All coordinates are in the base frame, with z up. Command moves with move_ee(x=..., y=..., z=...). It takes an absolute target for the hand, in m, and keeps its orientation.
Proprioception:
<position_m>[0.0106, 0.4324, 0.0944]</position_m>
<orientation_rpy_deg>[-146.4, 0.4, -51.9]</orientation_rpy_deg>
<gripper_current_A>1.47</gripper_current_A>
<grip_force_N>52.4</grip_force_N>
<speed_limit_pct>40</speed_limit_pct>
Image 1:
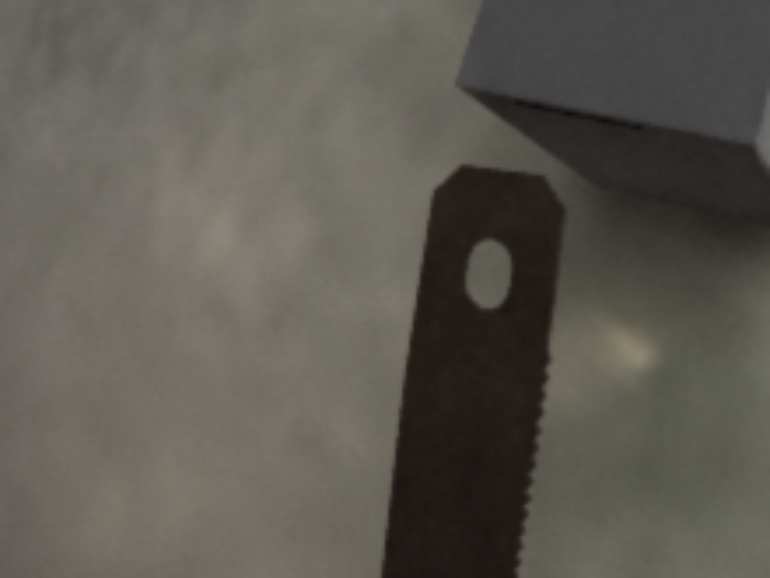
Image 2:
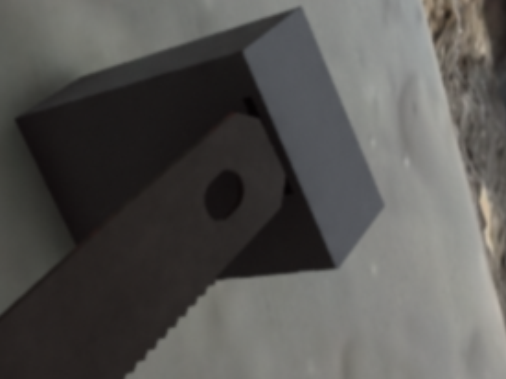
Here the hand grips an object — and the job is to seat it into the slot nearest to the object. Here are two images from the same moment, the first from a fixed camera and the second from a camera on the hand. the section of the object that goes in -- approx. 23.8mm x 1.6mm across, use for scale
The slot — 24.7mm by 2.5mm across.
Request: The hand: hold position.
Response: move_ee(x=0.0106, y=0.4324, z=0.0944)
